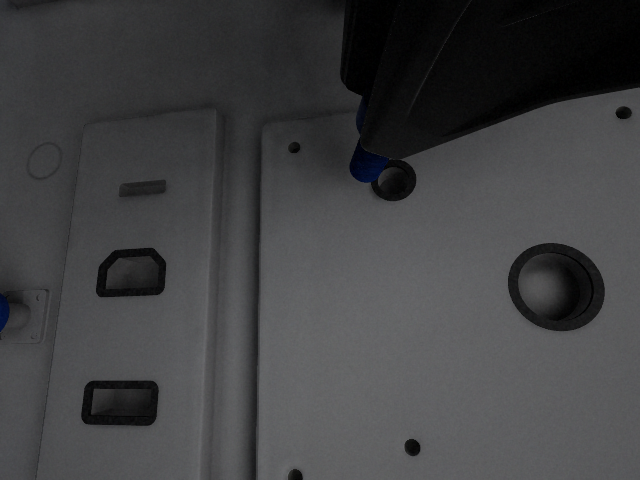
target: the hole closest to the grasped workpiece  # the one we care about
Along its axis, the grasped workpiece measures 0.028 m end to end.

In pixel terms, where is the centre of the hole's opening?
[393, 179]

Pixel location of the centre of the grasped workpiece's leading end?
[364, 169]

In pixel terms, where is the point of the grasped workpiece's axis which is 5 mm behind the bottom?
[369, 159]

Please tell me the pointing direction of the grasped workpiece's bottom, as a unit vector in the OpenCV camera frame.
[-0.10, 0.28, 0.95]

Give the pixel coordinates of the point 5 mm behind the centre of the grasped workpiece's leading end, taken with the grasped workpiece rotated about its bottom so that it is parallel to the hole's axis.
[363, 160]

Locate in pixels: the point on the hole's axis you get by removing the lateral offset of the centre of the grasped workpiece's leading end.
[393, 160]

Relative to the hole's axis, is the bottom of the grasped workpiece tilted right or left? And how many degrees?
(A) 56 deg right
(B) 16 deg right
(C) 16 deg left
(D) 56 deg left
C

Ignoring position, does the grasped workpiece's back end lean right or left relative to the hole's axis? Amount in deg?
Right, 16 deg

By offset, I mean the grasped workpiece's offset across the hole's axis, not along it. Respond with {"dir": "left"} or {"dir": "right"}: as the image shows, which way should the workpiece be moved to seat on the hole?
{"dir": "right"}

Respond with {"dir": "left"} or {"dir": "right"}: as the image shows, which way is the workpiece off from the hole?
{"dir": "left"}

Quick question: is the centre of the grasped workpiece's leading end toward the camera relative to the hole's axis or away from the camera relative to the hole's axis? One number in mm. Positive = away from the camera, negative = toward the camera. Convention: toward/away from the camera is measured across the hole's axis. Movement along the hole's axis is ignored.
-1.5

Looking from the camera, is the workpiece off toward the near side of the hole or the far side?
Near side
